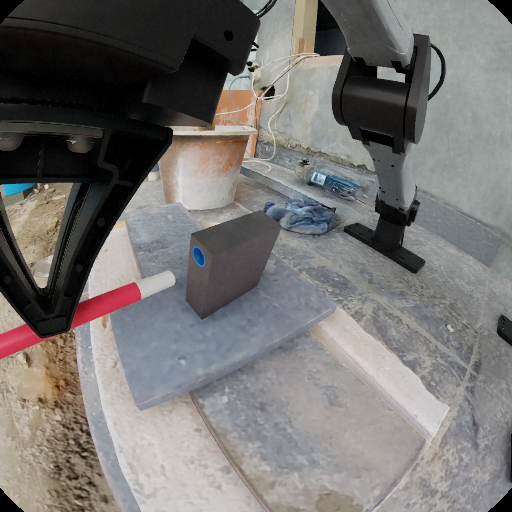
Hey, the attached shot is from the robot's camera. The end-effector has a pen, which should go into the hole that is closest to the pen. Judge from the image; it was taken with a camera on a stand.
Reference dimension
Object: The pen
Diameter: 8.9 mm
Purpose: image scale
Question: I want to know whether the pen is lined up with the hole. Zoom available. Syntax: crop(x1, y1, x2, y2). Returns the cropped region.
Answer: crop(120, 220, 220, 320)
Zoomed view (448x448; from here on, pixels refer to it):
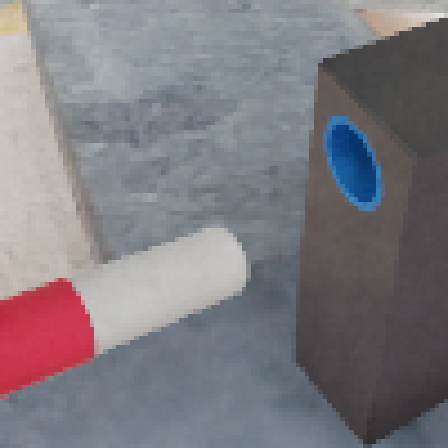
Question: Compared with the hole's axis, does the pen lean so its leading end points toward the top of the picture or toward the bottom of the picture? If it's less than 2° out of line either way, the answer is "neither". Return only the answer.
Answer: down
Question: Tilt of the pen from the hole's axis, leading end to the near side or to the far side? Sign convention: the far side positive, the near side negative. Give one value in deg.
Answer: 8
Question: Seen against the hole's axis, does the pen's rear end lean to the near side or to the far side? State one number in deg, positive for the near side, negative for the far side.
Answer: 8
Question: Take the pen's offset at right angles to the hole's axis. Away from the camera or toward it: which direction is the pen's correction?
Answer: Toward the camera.
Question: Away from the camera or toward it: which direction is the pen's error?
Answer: Away from the camera.
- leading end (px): (232, 257)
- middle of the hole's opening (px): (352, 163)
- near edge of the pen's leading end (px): (247, 251)
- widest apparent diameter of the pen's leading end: 70 px
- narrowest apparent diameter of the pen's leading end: 32 px
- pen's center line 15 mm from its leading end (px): (118, 302)
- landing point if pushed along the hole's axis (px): (352, 202)
